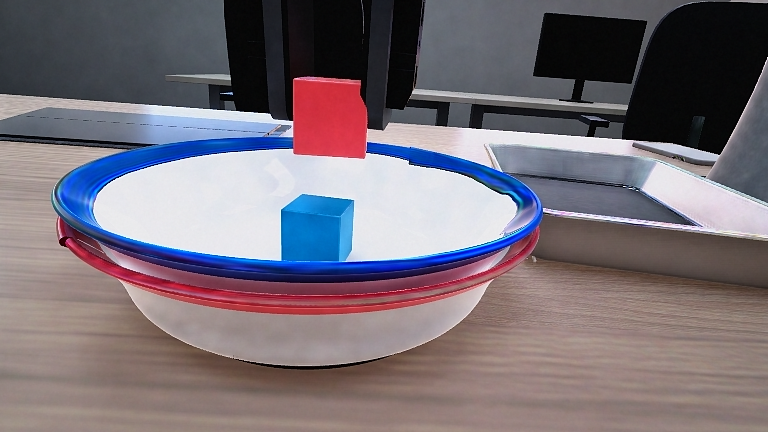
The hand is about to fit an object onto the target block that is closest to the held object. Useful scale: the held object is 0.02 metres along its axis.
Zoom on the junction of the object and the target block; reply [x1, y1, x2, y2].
[240, 60, 470, 290]
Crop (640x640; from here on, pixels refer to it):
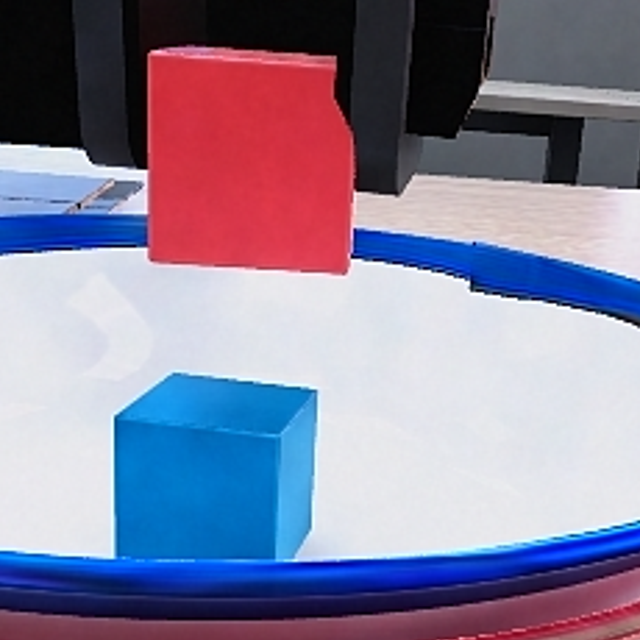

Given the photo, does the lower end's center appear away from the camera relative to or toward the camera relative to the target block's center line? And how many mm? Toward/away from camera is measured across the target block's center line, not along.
toward, 11.7 mm

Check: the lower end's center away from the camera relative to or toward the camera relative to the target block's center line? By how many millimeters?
toward, 11.7 mm

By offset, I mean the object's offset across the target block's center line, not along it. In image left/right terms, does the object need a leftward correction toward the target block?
Yes

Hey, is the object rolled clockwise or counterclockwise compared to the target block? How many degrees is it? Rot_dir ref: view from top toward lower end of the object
counterclockwise, 10°

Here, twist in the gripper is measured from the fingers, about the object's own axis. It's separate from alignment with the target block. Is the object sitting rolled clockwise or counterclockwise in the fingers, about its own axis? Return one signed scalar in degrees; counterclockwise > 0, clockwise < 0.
9

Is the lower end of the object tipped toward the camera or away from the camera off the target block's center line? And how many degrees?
away, 1°

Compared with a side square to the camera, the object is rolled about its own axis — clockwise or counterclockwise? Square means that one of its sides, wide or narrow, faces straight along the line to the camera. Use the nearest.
clockwise

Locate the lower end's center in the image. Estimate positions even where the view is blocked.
(257, 250)

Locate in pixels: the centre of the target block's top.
(221, 400)

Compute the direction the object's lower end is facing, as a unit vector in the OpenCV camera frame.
[-0.07, 0.94, 0.34]

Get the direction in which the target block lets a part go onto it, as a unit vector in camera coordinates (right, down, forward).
[-0.07, 0.94, 0.33]

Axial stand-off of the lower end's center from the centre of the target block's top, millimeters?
21.0 mm

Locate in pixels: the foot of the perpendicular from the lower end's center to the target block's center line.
(225, 230)

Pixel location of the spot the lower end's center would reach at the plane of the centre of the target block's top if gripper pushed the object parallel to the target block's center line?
(251, 432)

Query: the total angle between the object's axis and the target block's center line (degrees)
1°
